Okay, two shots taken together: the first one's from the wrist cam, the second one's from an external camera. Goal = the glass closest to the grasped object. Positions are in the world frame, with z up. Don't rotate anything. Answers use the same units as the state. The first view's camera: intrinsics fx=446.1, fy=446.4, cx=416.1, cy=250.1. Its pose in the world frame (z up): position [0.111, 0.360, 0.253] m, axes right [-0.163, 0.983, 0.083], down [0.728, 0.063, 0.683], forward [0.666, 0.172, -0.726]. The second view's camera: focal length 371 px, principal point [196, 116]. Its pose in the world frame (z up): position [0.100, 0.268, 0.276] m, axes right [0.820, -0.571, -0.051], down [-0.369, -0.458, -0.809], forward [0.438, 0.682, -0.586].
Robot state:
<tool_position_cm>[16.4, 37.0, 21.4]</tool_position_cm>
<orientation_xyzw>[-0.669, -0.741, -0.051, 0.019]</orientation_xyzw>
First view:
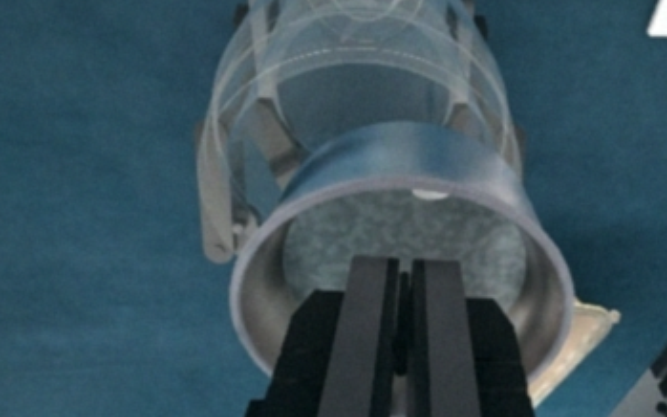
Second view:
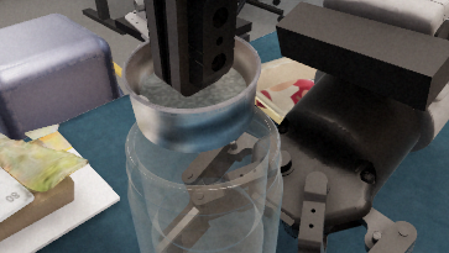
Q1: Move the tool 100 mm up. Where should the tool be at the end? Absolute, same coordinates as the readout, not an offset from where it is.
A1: [16.4, 37.0, 31.4]
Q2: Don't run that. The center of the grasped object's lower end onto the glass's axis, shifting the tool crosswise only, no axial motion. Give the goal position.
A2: [16.2, 36.2, 21.4]
